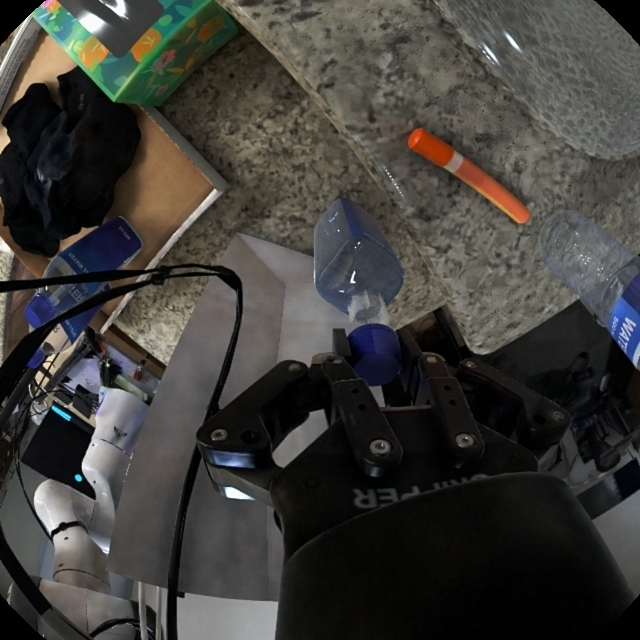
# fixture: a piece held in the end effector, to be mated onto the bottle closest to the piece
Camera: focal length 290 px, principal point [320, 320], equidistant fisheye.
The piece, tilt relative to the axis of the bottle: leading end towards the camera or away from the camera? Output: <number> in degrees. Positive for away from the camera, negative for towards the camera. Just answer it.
3

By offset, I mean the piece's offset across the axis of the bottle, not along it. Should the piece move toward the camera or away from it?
away

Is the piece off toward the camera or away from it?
toward
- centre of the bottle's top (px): [370, 320]
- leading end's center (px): [371, 344]
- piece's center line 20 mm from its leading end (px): [376, 369]
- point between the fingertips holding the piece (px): [369, 344]
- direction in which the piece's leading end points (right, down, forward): [0.01, -0.60, 0.80]
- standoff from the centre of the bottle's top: 26.5 mm
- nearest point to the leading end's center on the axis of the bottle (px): [376, 348]
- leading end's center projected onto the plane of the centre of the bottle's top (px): [365, 315]
